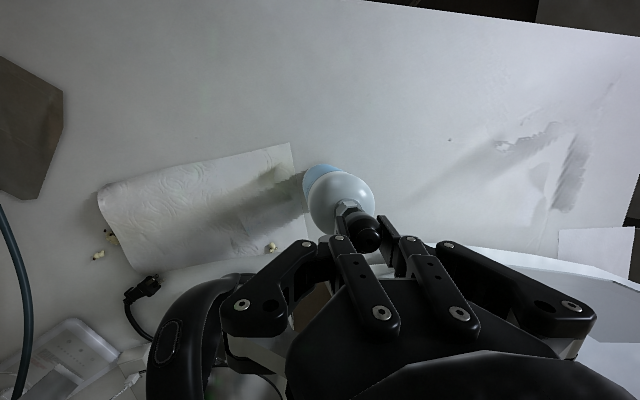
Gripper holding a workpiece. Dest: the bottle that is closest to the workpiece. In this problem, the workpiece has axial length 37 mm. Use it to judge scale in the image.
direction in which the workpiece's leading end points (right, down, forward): [-0.02, -0.10, 1.00]
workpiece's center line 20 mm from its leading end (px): (363, 235)
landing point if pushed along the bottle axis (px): (355, 225)
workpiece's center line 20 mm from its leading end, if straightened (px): (366, 238)
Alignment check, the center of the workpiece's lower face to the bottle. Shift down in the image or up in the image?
up
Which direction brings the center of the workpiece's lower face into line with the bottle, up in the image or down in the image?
up
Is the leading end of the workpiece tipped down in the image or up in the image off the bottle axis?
down
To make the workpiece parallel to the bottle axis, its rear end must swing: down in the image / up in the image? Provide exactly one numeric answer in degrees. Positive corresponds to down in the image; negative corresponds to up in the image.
7.2
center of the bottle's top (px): (352, 218)
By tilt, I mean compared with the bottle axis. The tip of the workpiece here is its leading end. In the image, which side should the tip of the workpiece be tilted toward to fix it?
Left
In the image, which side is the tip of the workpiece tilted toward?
Right
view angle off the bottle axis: 23.2°
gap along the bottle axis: 7 mm
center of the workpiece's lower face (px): (358, 228)
